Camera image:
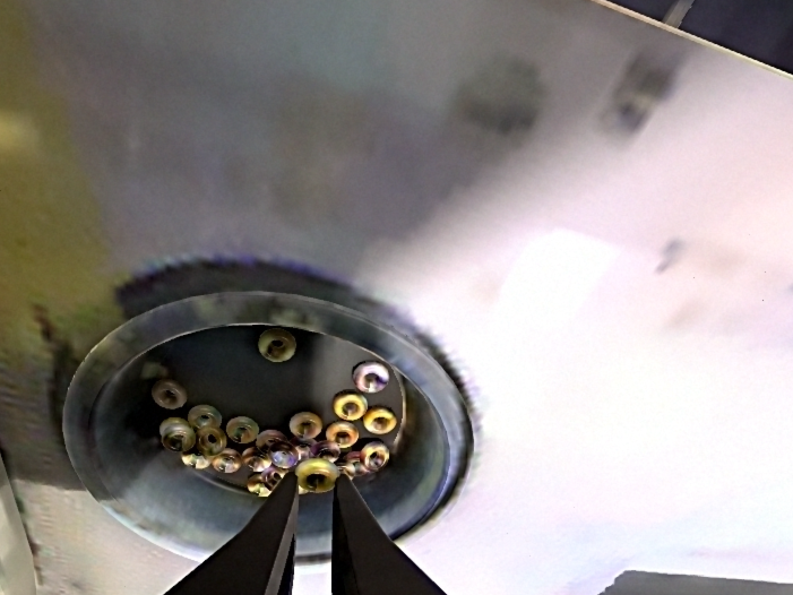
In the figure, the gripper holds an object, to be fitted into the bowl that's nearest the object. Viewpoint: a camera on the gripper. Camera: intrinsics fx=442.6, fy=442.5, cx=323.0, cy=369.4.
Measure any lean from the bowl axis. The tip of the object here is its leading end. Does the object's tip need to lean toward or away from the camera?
It needs to lean away from the camera.

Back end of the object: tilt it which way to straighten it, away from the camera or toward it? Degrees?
Toward the camera, 4°

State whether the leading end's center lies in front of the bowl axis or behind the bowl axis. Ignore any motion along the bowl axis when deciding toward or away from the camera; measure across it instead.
in front

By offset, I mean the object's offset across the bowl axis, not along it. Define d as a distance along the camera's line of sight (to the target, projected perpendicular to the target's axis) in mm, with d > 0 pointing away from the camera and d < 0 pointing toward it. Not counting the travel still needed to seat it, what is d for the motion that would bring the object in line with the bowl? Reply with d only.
17.8

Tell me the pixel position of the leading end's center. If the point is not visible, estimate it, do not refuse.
(317, 469)

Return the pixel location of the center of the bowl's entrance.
(270, 474)

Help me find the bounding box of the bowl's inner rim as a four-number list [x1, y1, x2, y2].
[88, 324, 448, 566]

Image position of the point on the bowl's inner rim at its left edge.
(92, 459)

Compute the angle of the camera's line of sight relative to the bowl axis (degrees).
51°

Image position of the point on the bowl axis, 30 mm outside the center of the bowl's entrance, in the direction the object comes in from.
(257, 572)

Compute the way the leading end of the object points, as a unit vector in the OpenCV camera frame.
[0.03, -0.66, 0.75]

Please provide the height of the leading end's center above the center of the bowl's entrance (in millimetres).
11.7 mm

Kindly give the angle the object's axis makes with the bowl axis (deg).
4°
